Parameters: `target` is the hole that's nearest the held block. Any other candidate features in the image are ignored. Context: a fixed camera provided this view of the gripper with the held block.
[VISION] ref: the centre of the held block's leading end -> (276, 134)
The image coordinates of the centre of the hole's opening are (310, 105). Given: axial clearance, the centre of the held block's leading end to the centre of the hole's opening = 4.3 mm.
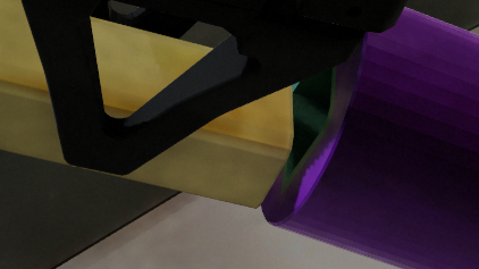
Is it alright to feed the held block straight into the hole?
No. Tilt the held block's tail end 5° toward the top of the picture, pivoting on its leading end. Shift the held block 8.9 mm toward the top of the picture and 3.2 mm to the near side. Then push it straight in.
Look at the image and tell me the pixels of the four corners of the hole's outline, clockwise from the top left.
(334, 30), (329, 118), (285, 181), (292, 92)
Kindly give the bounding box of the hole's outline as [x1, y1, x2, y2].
[285, 30, 334, 181]
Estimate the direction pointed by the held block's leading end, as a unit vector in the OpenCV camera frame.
[0.92, 0.24, 0.32]
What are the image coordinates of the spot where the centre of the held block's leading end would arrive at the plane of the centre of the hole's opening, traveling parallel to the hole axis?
(293, 140)
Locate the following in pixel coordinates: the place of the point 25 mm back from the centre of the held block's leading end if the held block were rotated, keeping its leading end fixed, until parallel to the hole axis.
(174, 99)
